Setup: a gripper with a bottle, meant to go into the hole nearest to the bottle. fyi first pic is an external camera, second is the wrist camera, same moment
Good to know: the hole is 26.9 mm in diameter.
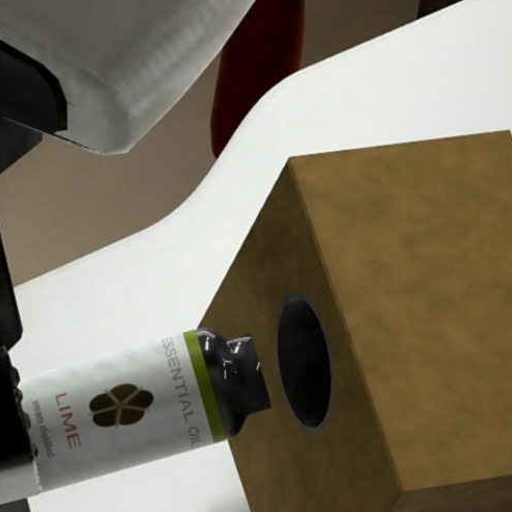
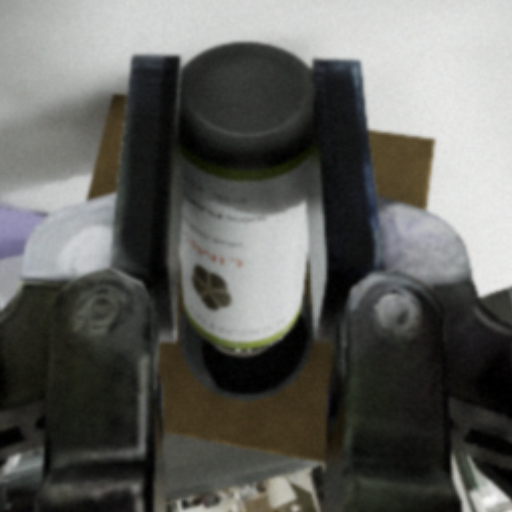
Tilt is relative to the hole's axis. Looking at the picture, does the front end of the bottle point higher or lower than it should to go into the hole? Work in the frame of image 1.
higher
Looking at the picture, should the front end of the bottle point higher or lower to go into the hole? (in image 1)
lower
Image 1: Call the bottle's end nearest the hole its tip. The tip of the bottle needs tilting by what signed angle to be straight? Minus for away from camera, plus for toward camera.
-21°
